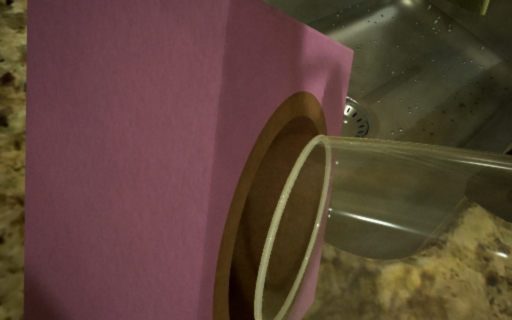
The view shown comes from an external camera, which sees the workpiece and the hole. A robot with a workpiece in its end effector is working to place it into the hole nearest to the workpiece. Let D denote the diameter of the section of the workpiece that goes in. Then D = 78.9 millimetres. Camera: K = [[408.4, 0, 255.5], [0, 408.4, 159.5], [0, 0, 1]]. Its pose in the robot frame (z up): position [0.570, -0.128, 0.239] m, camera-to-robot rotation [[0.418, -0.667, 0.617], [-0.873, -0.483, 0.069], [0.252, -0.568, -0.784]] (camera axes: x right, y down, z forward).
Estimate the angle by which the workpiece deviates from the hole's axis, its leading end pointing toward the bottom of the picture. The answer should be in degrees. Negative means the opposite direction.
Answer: -3

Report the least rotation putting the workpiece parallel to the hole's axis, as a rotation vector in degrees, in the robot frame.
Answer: [-5, 0, 0]

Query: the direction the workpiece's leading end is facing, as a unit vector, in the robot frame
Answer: [0.00, 0.94, -0.35]

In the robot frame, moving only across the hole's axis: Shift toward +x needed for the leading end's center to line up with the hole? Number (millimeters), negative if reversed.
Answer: 0

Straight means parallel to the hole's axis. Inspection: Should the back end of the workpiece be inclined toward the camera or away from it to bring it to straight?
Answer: The back end should be inclined 4° toward the camera.

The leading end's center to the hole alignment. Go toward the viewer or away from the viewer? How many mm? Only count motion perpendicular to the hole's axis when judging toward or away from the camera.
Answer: 0 mm
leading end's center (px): (295, 231)
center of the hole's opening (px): (285, 229)
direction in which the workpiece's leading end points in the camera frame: [-0.91, -0.25, 0.34]
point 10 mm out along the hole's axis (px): (312, 236)
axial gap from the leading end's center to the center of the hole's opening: 4 mm
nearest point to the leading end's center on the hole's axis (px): (295, 231)
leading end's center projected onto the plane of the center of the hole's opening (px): (285, 228)
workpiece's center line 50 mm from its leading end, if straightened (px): (454, 274)
